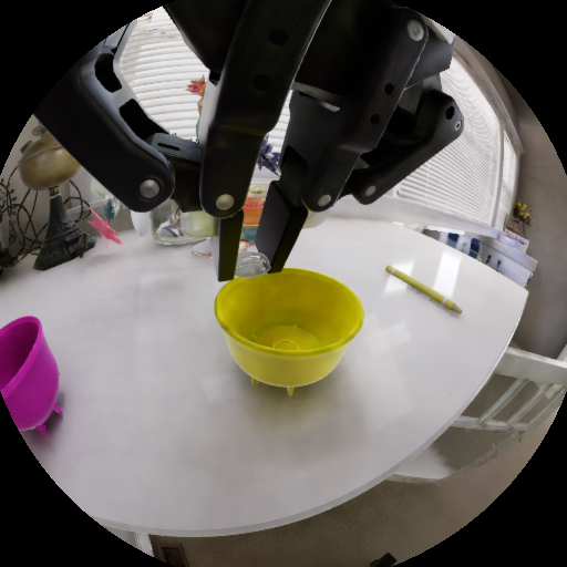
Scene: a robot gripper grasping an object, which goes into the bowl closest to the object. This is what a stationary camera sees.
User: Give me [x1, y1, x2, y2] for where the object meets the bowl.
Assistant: [90, 110, 430, 450]
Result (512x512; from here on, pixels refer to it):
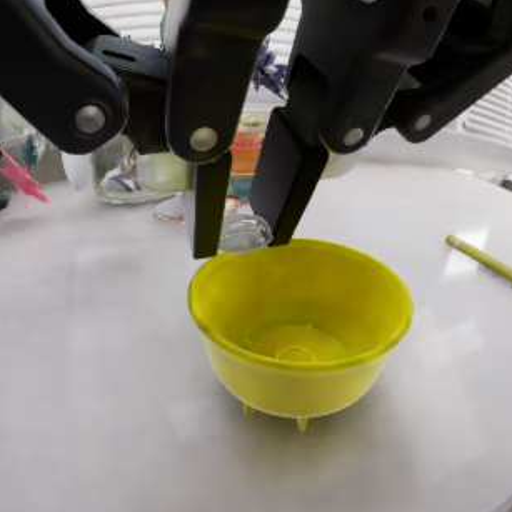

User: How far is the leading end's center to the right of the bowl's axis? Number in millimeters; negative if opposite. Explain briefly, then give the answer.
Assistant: Leading end at (240,243), bowl at (302,283)
Gap along the axis ≈ 4.1 mm
Pushed straight in, it lands at (240,255)
Its miss has a component of 61.9 px to the left
Scale that way ≈ 3.56 px/mm
Offset = 61.9 / 3.56 = 17.4 mm
Final answer: -17.4

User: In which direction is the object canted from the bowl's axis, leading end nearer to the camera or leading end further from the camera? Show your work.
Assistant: Leading end at (240,243)
10 mm back along its center line: (239,210)
If it were straight, that would be at (240,211)
The difference has a component of 0.7 px further from the camera
At about 1.21 px/mm, that's 0.7 / 1.21 = 0.6 mm
Its tail end leans asin(0.6 / 10) = 3° that way, so its leading end points nearer to the camera
Final answer: nearer

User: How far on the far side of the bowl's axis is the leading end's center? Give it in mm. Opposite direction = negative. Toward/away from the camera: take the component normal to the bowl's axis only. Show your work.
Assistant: Leading end at (240,243), bowl at (302,283)
Gap along the axis ≈ 4.1 mm
Pushed straight in, it lands at (240,255)
Its miss has a component of 26.0 px further from the camera
Scale that way ≈ 1.77 px/mm
Offset = 26.0 / 1.77 = 14.7 mm
Final answer: 14.7

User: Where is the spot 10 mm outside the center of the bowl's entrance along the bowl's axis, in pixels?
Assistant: (305,248)

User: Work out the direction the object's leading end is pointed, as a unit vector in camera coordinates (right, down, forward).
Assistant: [-0.03, 0.90, 0.43]
